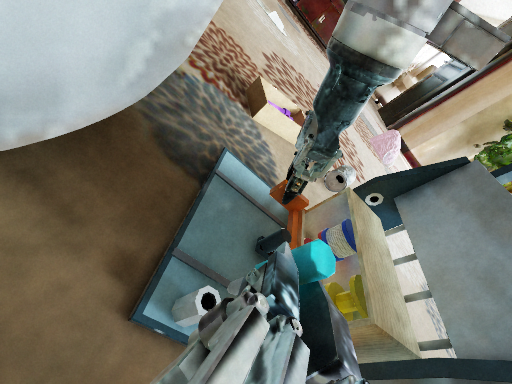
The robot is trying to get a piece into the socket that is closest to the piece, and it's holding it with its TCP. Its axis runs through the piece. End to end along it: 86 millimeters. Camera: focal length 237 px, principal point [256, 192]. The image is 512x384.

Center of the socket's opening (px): [208, 301]
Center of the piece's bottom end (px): [230, 289]
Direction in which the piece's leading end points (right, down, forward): [-0.57, 0.45, 0.68]
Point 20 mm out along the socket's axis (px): [224, 295]
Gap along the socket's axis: 24.2 mm
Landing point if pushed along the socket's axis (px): [211, 297]
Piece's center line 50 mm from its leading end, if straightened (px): [282, 268]
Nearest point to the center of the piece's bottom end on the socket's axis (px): [228, 294]
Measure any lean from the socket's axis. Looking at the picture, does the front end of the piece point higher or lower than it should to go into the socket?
higher
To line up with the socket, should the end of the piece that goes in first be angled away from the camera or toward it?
toward
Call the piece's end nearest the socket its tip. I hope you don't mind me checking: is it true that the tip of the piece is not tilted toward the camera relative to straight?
Yes
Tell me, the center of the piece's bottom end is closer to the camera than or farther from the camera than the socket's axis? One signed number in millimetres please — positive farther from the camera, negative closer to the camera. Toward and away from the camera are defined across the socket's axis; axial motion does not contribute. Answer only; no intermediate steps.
3.0
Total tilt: 8.8°
